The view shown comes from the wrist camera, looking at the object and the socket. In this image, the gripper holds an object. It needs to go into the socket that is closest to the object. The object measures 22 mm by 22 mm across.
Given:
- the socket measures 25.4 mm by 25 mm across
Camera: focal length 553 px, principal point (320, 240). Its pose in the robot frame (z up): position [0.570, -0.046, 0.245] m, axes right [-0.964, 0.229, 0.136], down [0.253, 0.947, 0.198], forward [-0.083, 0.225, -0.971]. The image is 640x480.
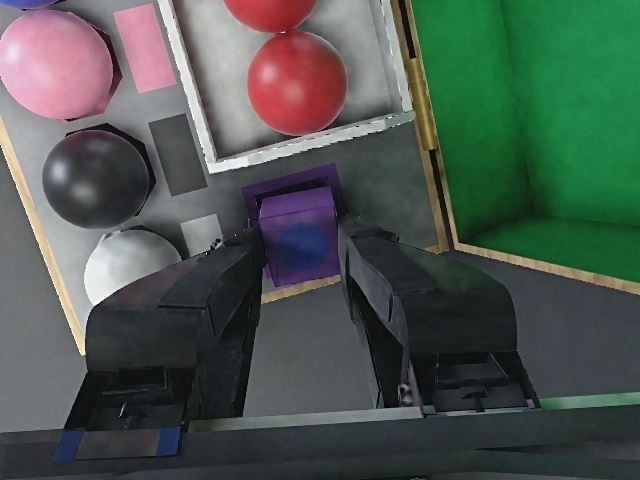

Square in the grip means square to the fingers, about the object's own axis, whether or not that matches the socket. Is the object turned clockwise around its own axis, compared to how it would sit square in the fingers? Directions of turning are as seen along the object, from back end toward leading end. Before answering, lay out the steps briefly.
Across its leading end, its midline runs from (269, 230) to (335, 217)
Square in the fingers, that would run from (268, 225) to (336, 222)
So it's rolled about 8° counterclockwise
Answer: No
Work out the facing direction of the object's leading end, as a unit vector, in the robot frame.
[-0.12, -0.12, -0.99]
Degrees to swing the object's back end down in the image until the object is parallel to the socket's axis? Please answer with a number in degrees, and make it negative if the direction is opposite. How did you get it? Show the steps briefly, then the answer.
Leading end at (302, 223)
20 mm back along its center line: (303, 245)
If it were straight, that would be at (309, 235)
The difference has a component of 9.5 px down in the image
At about 3.37 px/mm, that's 9.5 / 3.37 = 2.8 mm
Its back end leans asin(2.8 / 20) = 8° that way, so its leading end points up in the image
Answer: -8
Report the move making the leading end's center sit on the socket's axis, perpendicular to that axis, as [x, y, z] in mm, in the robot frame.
[0.2, 0.1, 0.0]
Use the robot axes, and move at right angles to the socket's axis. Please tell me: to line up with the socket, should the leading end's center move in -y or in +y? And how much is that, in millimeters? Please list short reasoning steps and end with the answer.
Move right ≈ -0.2 mm, along [-0.97, 0.23, 0.00]
Move down in the image ≈ 0.1 mm, along [0.23, 0.97, 0.00]
y: -0.2 × 0.23 + 0.1 × 0.97 = 0.1 mm
Answer: +y, 0.1 mm
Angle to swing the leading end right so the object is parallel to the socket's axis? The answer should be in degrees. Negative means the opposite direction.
-5
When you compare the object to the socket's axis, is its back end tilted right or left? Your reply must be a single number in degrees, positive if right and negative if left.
-5
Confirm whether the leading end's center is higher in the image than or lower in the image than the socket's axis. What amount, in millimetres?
Higher, 0.1 mm
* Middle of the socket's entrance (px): (300, 221)
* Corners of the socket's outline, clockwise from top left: (253, 195), (328, 176), (345, 247), (272, 266)
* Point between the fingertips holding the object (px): (301, 224)
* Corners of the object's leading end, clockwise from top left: (262, 198), (329, 185), (341, 248), (276, 260)
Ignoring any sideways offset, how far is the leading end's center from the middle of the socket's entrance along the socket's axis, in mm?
Hard to tell when looking along the axis: about 0 to 10 mm. A side view would help.
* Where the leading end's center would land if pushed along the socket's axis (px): (301, 221)
